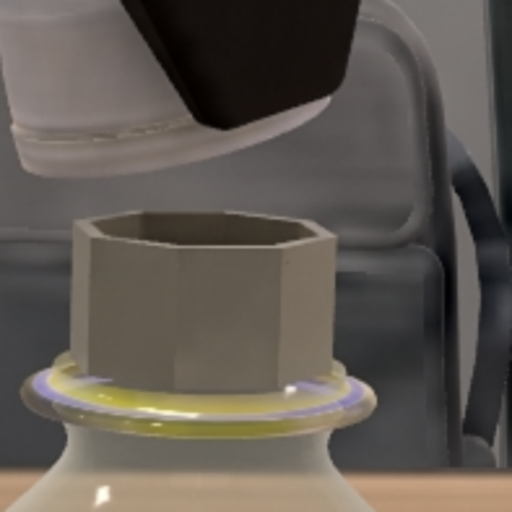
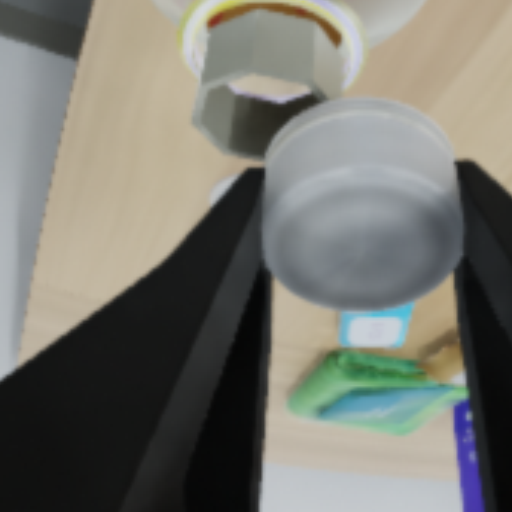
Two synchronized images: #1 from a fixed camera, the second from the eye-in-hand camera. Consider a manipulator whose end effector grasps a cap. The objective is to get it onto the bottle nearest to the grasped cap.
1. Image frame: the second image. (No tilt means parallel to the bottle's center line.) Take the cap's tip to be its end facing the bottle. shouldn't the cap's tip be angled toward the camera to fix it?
yes
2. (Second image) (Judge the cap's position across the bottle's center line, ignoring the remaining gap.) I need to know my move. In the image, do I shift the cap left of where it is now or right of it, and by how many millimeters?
Left of it, 15.0 mm
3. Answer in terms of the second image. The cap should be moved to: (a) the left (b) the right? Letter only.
a
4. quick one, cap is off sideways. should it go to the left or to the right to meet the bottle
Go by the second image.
to the left
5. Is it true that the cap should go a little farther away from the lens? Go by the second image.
No
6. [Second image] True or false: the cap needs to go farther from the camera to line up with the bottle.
False
